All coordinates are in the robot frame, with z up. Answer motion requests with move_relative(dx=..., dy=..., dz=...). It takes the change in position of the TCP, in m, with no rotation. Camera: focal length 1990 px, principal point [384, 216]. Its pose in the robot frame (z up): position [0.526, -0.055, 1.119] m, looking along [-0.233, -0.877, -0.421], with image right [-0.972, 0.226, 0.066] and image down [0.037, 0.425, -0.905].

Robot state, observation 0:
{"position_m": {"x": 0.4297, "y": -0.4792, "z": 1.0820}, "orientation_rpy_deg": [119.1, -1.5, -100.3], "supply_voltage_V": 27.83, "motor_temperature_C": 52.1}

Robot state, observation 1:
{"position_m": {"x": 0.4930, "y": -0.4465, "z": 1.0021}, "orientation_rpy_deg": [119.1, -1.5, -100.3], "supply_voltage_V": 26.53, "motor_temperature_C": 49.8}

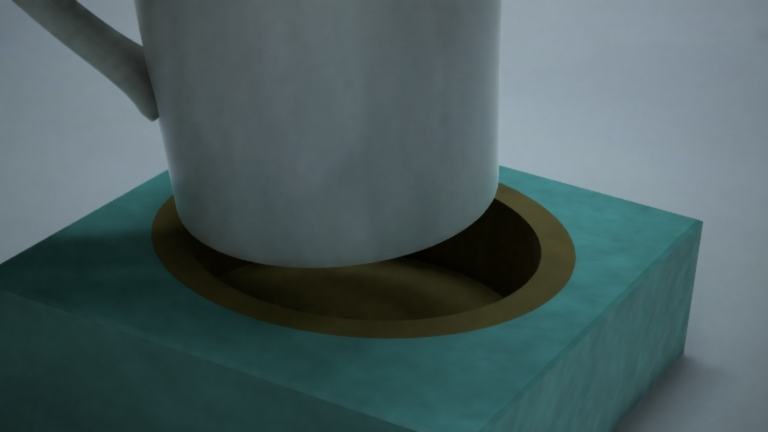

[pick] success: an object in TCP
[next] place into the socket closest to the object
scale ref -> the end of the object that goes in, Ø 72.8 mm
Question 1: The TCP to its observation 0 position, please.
move_relative(dx=-0.0633, dy=-0.0327, dz=0.0799)
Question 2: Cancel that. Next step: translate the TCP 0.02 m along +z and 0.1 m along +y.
move_relative(dx=0.0000, dy=0.1000, dz=0.0200)
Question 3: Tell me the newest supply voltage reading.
26.53 V
